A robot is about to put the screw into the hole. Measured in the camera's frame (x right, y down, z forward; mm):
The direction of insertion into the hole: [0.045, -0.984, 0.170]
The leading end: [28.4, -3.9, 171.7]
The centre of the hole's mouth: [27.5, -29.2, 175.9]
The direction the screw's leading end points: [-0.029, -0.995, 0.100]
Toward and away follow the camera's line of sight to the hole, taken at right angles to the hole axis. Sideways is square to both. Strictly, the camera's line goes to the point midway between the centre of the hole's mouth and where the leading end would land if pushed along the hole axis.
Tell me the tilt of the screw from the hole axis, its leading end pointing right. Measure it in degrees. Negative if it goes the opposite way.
-4
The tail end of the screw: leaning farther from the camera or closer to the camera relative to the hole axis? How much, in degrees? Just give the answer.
Farther, 5°
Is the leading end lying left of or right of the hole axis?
Right
